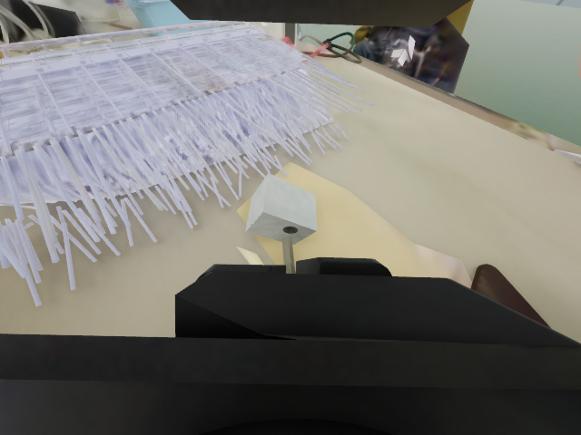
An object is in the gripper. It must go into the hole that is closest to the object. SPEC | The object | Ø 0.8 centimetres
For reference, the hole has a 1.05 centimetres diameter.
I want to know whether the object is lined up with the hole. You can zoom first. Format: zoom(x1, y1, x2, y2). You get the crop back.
zoom(230, 190, 330, 290)
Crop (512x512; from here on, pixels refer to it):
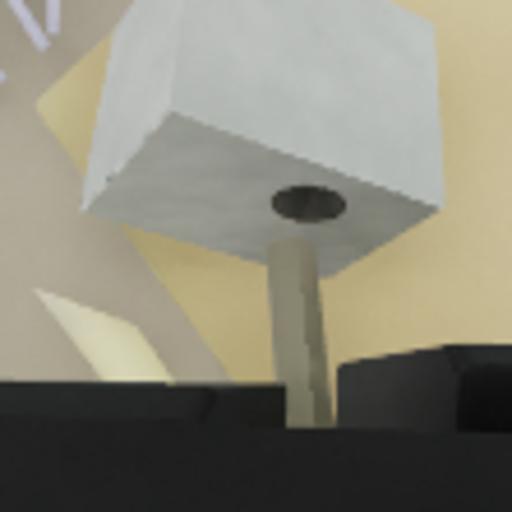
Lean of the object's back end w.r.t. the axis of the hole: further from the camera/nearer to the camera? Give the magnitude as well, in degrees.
0°
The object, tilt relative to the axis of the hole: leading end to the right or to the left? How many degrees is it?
Left, 7°
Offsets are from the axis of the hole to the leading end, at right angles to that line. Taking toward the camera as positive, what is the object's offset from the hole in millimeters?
-3.1 mm
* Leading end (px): (290, 248)
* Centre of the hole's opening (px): (308, 204)
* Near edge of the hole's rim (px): (309, 187)
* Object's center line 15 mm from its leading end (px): (298, 340)
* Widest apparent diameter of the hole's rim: 66 px
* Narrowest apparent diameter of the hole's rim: 32 px
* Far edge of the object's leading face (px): (290, 259)
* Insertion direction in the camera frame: [0.03, -0.84, 0.54]
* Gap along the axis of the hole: 6.3 mm
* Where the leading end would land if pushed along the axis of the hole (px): (292, 213)
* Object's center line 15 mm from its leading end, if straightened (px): (286, 340)
